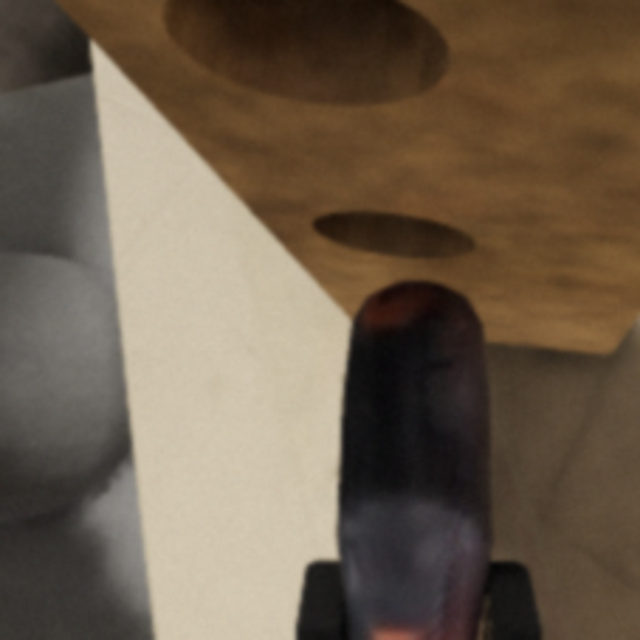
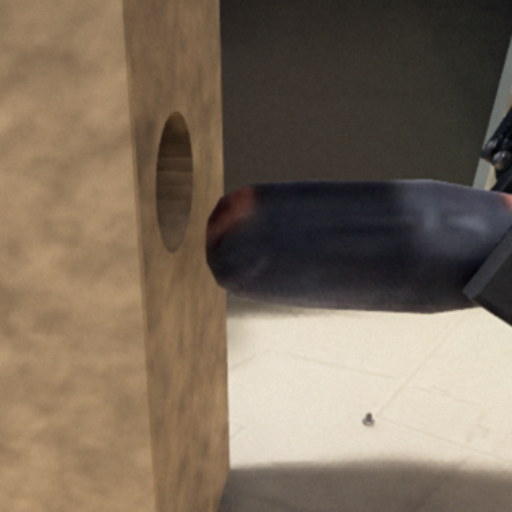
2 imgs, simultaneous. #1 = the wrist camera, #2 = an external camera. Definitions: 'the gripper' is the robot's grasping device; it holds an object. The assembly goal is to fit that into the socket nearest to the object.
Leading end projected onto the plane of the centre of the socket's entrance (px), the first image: x=419, y=257
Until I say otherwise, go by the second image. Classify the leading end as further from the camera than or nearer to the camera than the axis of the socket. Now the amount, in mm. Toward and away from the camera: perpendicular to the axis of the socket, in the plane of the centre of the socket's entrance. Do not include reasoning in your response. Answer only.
Further, 7.6 mm
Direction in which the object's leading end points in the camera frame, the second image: [-0.99, -0.02, 0.10]
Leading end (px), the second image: x=205, y=241
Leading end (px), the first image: x=416, y=283
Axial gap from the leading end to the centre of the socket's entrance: 5.2 mm
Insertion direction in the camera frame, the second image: [-0.97, -0.05, 0.22]
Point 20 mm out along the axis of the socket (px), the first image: x=379, y=344
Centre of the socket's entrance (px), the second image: x=176, y=182
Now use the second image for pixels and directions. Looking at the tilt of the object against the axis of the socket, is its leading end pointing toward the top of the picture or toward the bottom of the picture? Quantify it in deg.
Down, 1.2°
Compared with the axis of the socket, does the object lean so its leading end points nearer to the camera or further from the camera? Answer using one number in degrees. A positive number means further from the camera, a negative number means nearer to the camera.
-7.1
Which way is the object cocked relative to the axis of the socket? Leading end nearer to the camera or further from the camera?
Nearer
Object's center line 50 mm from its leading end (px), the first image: x=418, y=554
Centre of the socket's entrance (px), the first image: x=394, y=236
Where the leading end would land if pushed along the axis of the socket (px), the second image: x=182, y=240
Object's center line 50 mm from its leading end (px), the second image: x=440, y=247
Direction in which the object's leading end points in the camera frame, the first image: [0.01, -0.97, 0.26]
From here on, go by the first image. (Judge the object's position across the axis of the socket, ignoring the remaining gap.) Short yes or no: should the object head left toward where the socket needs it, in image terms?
Yes
